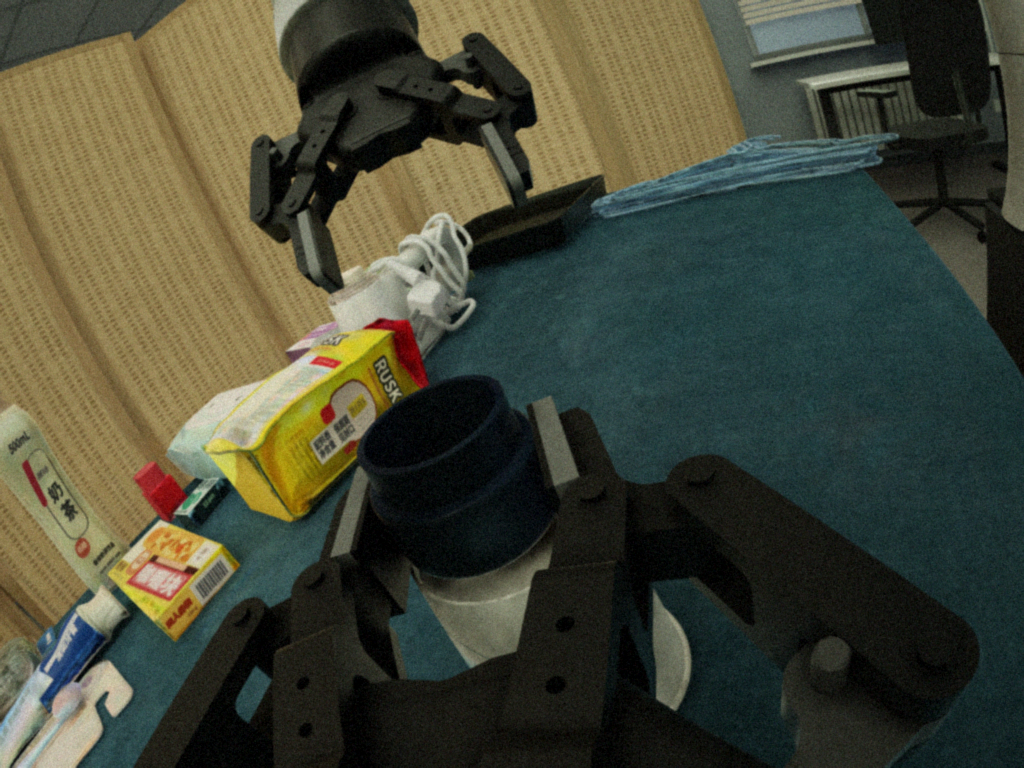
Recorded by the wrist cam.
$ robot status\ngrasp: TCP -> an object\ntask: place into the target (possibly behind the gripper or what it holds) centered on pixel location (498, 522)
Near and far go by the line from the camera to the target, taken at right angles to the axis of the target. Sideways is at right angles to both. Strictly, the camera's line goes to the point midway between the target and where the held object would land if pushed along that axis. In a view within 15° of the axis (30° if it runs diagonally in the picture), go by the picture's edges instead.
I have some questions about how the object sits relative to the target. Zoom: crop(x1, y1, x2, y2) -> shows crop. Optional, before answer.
crop(320, 330, 700, 710)
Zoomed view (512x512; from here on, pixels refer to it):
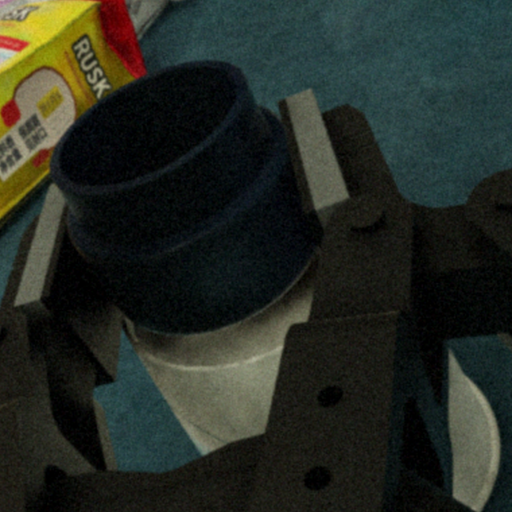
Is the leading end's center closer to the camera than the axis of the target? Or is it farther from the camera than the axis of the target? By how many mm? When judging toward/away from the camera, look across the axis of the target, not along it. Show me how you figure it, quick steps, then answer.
Leading end at (217, 253), target at (241, 259)
Gap along the axis ≈ 6.0 mm
Pushed straight in, it lands at (230, 274)
Its miss has a component of 8.4 px closer to the camera
Scale that way ≈ 3.22 px/mm
Offset = 8.4 / 3.22 = 2.6 mm
Answer: Closer, 2.6 mm
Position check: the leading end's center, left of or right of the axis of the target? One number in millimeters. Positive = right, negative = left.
-3.2
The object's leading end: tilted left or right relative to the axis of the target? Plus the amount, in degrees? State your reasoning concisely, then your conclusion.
Leading end at (217, 253)
30 mm back along its center line: (147, 125)
If it were straight, that would be at (143, 126)
The difference has a component of 3.7 px right
At about 6.07 px/mm, that's 3.7 / 6.07 = 0.6 mm
Its tail end leans asin(0.6 / 30) = 1° that way, so its leading end points left
Answer: Left, 1°
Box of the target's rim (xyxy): [124, 172, 368, 367]
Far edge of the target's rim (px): (203, 198)
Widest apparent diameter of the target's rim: 266 px
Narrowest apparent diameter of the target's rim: 165 px
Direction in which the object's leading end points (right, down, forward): [0.36, 0.82, 0.44]
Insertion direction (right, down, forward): [0.38, 0.82, 0.43]
